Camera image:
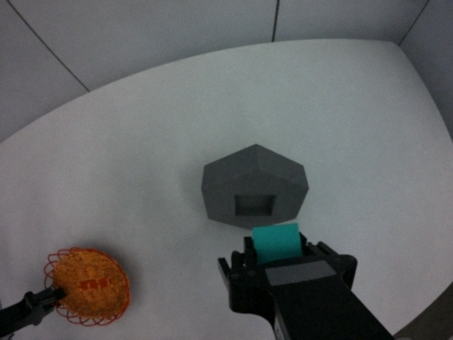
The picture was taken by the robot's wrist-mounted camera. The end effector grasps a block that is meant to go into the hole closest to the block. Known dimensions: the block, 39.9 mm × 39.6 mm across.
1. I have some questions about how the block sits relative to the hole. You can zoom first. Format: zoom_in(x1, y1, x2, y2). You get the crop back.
zoom_in(170, 150, 330, 310)
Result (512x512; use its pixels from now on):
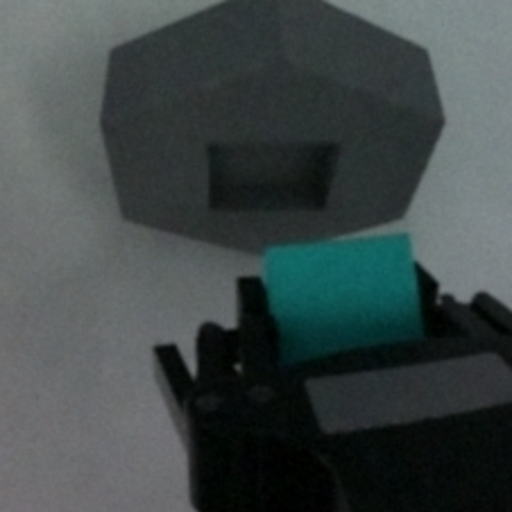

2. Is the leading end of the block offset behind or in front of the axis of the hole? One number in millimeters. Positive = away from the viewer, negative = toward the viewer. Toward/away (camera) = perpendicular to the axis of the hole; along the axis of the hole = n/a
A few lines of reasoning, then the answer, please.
Leading end at [329, 255], hole at [270, 179]
Gap along the axis ≈ 30.9 mm
Pushed straight in, it lands at [322, 168]
Its miss has a component of 7.6 px toward the viewer
Scale that way ≈ 1.65 px/mm
Offset = 7.6 / 1.65 = 4.6 mm
So: -4.6

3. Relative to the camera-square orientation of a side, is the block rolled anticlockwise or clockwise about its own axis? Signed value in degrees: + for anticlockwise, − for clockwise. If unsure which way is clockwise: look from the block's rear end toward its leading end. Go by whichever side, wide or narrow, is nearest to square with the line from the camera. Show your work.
Across its leading end, its midline runs from [262, 261] to [395, 248]
Square to the camera, that would run from [262, 263] to [396, 246]
So it's rolled about 8° clockwise
So: -8

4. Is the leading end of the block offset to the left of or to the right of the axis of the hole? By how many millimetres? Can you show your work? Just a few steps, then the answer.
Leading end at [329, 255], hole at [270, 179]
Gap along the axis ≈ 30.9 mm
Pushed straight in, it lands at [322, 168]
Its miss has a component of 53.1 px to the right
Scale that way ≈ 3.1 px/mm
Offset = 53.1 / 3.1 = 17.1 mm
So: Right, 17.1 mm

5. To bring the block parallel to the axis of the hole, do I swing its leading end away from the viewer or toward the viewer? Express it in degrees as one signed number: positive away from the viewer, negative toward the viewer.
13

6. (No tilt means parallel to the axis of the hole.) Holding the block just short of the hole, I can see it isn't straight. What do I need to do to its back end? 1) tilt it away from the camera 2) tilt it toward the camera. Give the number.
2

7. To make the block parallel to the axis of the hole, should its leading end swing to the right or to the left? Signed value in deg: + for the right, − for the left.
2

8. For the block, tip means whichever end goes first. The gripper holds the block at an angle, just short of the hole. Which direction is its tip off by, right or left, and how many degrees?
Left, 2 degrees
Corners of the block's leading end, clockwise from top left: [264, 246], [410, 231], [382, 262], [260, 274]
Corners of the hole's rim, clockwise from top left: [205, 143], [341, 143], [324, 209], [207, 210]
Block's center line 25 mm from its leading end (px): [338, 338]
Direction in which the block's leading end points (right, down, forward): [-0.04, -0.88, 0.48]
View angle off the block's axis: 78°
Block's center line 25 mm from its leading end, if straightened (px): [335, 335]
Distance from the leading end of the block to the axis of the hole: 17.7 mm
